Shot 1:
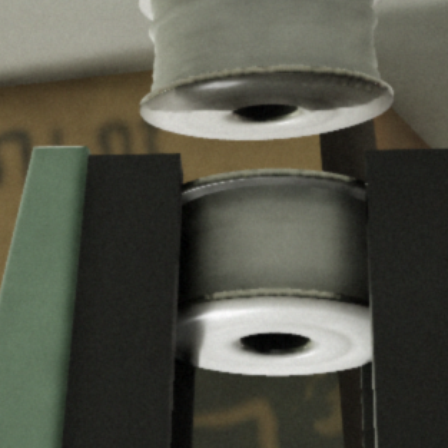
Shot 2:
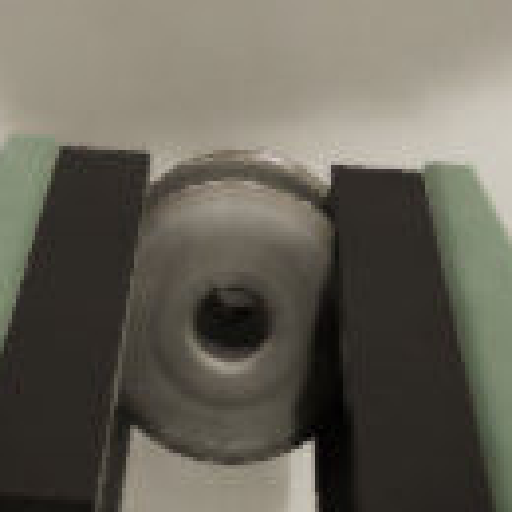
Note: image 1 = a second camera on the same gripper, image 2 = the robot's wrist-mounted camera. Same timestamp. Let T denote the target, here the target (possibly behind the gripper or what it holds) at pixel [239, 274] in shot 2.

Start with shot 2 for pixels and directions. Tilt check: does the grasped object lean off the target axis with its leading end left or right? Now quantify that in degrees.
Left, 1°
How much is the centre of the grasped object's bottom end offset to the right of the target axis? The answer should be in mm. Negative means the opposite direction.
0
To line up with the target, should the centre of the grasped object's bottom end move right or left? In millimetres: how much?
0 mm
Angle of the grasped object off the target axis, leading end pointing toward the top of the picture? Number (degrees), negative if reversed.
12
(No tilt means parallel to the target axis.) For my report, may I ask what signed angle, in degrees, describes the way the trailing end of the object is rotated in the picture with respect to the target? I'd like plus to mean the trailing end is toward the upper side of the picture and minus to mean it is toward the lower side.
-12°
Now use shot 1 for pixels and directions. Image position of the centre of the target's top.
(266, 116)
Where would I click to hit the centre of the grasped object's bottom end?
(275, 213)
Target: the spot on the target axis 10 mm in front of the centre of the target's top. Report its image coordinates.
(270, 229)
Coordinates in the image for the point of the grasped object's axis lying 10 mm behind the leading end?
(275, 324)
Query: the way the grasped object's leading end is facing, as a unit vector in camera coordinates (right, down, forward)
[0.03, -0.94, 0.34]
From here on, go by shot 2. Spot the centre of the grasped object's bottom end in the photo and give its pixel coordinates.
(231, 286)
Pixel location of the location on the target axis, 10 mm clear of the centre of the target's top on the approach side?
(236, 280)
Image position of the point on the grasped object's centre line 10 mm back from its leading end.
(231, 319)
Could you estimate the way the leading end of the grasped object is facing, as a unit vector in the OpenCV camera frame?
[0.01, -0.02, 1.00]
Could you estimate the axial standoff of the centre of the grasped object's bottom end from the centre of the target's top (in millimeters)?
9 mm
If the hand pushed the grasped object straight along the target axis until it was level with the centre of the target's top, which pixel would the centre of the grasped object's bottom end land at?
(234, 281)
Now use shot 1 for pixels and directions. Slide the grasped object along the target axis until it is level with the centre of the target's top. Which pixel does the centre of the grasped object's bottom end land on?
(270, 114)
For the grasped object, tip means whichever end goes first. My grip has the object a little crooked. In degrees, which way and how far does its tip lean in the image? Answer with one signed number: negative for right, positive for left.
-2°
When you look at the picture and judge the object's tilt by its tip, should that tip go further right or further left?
The tip should go further left.
